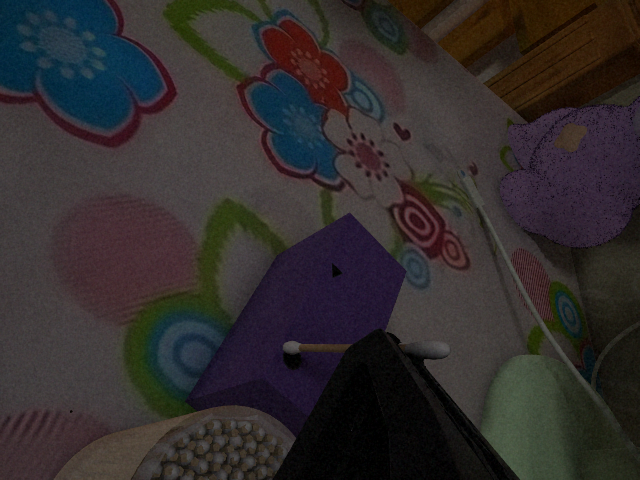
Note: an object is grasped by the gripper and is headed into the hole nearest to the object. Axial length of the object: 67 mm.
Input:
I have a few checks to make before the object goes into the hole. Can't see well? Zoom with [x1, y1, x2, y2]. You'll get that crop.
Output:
[230, 260, 370, 400]
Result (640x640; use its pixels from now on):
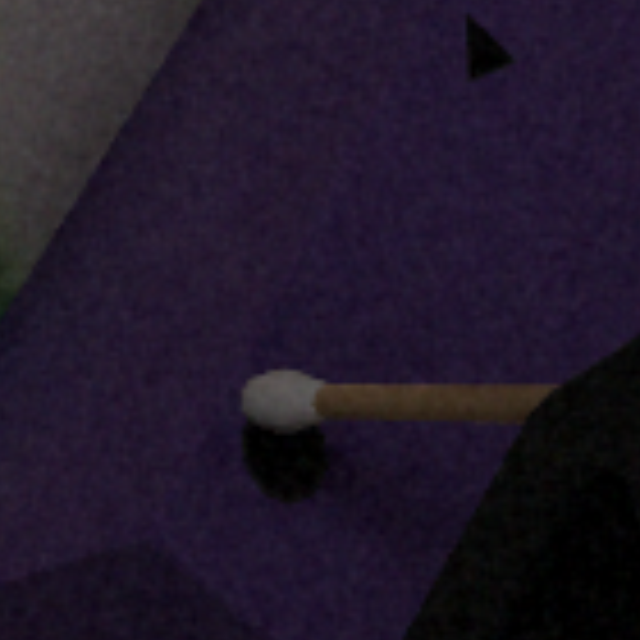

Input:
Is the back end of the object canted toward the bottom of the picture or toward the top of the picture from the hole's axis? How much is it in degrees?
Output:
10° down

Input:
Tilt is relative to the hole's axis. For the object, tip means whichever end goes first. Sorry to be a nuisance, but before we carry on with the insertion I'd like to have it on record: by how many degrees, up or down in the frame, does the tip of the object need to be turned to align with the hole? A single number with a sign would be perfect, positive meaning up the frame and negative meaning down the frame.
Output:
-10°

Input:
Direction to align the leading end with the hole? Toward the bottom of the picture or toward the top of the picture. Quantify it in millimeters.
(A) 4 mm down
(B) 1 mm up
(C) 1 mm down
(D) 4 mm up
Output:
A

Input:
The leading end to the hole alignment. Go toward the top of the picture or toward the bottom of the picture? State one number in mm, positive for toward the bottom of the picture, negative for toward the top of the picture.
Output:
4

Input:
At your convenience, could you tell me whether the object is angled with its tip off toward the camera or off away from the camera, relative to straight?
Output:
Away

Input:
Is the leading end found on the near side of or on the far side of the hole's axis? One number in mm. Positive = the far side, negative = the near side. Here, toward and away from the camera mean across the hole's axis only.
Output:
-5

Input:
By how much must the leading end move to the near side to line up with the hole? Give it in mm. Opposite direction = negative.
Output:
-5

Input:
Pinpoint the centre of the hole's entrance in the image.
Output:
(284,450)

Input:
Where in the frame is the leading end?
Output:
(252,400)

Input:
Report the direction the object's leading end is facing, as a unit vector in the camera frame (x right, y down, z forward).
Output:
[-0.56, 0.16, 0.81]

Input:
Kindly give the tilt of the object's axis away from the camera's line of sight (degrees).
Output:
30

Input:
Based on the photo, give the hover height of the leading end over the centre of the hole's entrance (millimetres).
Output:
5

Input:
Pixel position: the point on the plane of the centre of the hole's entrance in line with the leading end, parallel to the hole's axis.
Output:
(211,415)

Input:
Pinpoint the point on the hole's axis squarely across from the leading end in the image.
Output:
(326,436)

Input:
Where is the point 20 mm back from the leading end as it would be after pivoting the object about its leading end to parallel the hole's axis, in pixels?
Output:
(439,333)

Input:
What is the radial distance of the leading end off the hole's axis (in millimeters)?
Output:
7
